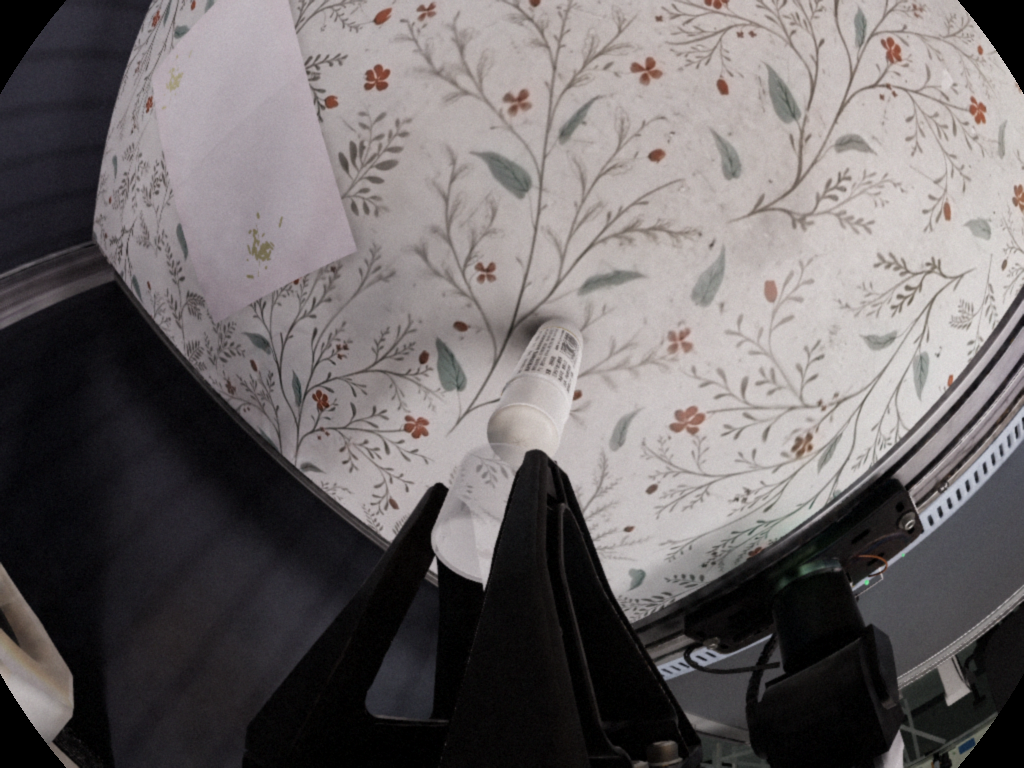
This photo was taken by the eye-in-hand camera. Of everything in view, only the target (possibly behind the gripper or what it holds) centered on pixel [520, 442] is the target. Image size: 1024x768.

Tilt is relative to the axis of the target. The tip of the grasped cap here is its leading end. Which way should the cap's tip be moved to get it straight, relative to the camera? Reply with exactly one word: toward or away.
away
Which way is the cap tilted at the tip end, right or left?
Left
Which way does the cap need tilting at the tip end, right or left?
Right
